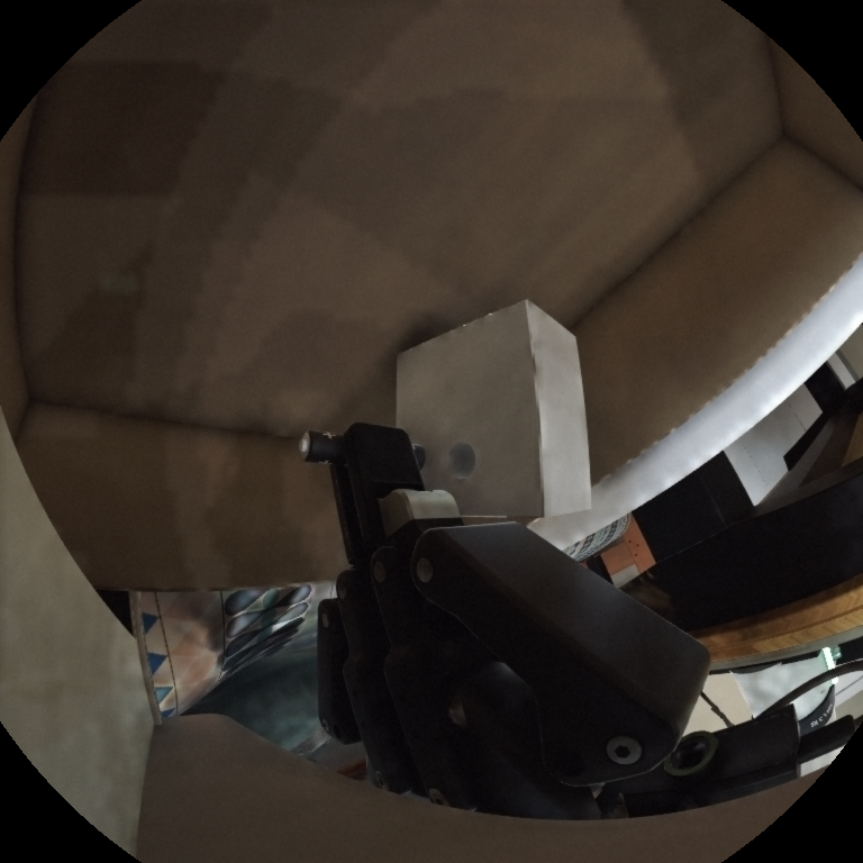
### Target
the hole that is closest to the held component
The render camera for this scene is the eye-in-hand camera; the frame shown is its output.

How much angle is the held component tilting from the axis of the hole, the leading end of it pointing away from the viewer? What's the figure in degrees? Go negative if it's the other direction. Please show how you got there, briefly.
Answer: If it were straight, the held component would be seen about 48° from end-on
It's seen about 53° from end-on
Its back end leans 53 - 48 = 5° away from the viewer, so its leading end points toward the viewer
Answer: -5
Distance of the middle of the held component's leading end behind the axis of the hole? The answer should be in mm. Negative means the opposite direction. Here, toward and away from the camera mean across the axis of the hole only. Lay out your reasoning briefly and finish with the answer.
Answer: Leading end at (418, 458), hole at (461, 460)
Gap along the axis ≈ 12.3 mm
Pushed straight in, it lands at (442, 460)
Its miss has a component of 18.5 px away from the viewer
Scale that way ≈ 1.97 px/mm
Offset = 18.5 / 1.97 = 9.4 mm
Answer: 9.4
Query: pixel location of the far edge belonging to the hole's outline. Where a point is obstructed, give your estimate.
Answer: (447, 459)
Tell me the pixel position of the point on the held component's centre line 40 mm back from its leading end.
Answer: (311, 446)
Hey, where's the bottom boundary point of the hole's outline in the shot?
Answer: (459, 478)
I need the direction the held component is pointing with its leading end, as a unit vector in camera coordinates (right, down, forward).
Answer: [0.77, 0.13, 0.62]
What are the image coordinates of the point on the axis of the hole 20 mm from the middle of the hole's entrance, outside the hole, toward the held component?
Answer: (420, 456)
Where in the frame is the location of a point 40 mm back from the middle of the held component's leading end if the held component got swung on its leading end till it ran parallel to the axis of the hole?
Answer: (316, 448)
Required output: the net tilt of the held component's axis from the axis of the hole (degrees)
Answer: 5°
